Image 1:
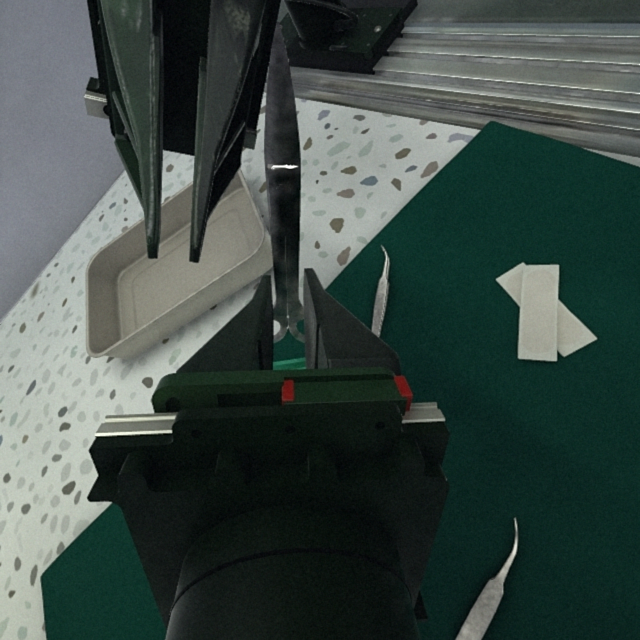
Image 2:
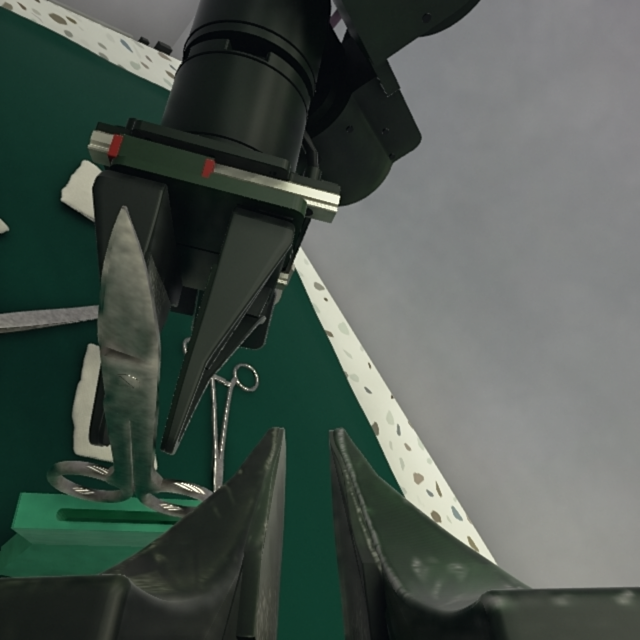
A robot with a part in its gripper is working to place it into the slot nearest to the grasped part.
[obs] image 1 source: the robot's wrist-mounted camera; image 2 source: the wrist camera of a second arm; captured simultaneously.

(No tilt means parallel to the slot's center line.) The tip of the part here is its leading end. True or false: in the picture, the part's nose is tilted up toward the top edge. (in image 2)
False
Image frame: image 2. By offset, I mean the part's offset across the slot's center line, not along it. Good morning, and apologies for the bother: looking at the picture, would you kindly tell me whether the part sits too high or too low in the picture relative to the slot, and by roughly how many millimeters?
Too high, by 0.6 mm
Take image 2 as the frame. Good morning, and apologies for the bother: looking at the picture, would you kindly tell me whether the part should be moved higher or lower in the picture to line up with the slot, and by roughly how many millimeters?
Lower, by 0.6 mm
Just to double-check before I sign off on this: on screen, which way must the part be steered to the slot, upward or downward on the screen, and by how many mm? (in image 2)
Downward, 0.6 mm
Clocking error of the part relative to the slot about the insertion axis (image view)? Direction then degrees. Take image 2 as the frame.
CW 8 deg
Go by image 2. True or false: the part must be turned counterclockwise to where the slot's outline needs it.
True
